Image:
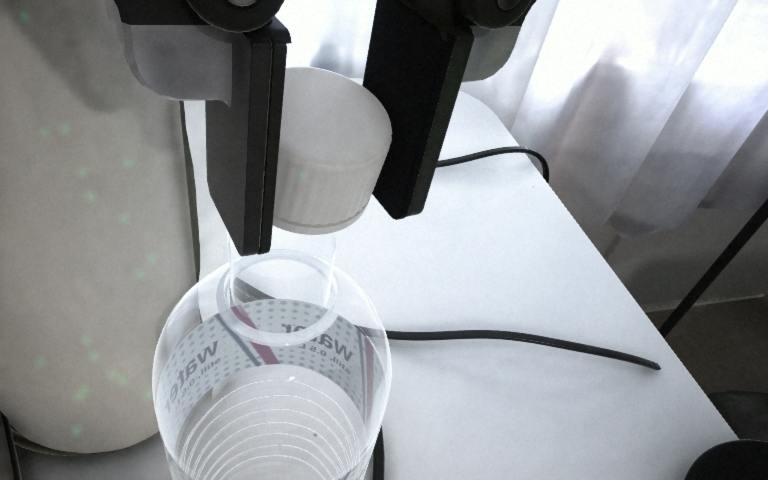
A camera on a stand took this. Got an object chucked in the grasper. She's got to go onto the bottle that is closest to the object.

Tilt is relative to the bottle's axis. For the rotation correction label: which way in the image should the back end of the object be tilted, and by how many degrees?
Left, 6°
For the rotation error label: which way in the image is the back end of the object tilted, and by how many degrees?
Right, 6°
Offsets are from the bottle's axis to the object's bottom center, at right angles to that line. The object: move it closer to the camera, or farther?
Closer
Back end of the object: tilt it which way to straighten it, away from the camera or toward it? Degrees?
Away from the camera, 10°
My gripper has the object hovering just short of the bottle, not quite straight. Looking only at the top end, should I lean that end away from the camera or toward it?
Away from the camera.
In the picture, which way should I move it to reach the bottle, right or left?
left
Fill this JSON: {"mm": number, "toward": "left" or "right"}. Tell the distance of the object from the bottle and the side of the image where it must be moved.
{"mm": 3.4, "toward": "left"}
